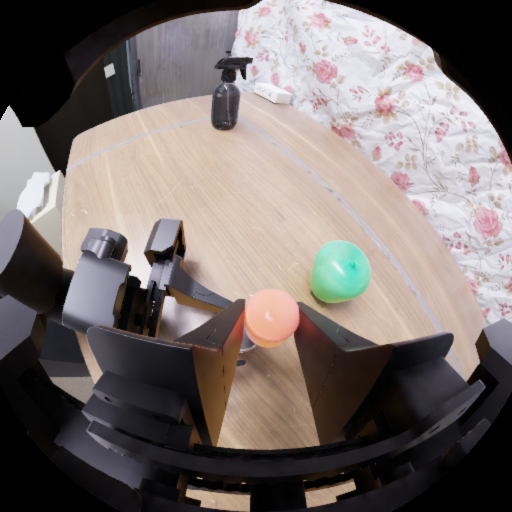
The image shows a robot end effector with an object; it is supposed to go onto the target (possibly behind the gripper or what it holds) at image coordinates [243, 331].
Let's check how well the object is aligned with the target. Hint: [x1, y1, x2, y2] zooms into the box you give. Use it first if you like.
[220, 290, 340, 410]
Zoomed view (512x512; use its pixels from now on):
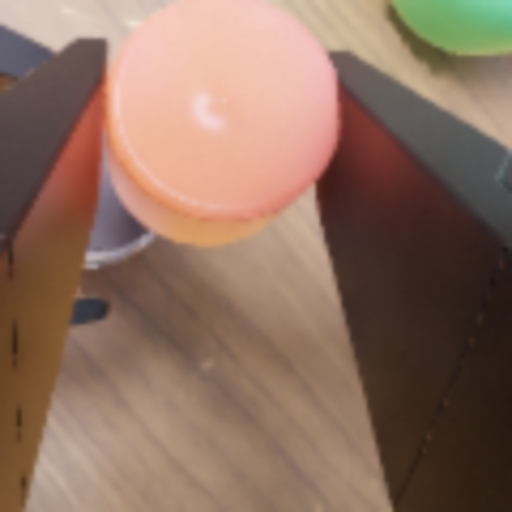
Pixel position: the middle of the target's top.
[99, 175]
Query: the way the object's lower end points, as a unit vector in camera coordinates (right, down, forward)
[-0.03, 0.53, 0.85]
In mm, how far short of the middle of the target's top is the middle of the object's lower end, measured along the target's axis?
Hard to tell when looking along the axis: probably 6 to 20 mm. A side view would help.
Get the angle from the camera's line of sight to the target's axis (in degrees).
9°
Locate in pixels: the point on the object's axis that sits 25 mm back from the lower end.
[225, 100]
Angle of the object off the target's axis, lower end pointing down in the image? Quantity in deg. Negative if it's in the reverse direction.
3
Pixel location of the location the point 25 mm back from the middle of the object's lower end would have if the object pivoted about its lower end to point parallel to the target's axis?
[255, 114]
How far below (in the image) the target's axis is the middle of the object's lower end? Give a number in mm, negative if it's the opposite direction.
-2.9
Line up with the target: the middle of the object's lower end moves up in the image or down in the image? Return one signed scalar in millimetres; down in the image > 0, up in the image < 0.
2.9
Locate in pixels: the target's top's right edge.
[182, 177]
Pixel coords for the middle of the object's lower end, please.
[205, 148]
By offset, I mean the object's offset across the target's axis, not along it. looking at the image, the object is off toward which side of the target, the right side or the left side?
the right side
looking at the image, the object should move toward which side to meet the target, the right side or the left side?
the left side
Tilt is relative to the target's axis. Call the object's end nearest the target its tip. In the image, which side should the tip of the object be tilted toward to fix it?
Left
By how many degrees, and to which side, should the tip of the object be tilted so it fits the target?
8° to the left
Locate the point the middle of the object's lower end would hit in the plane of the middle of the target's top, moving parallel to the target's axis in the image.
[190, 158]
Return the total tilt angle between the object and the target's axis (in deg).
8°
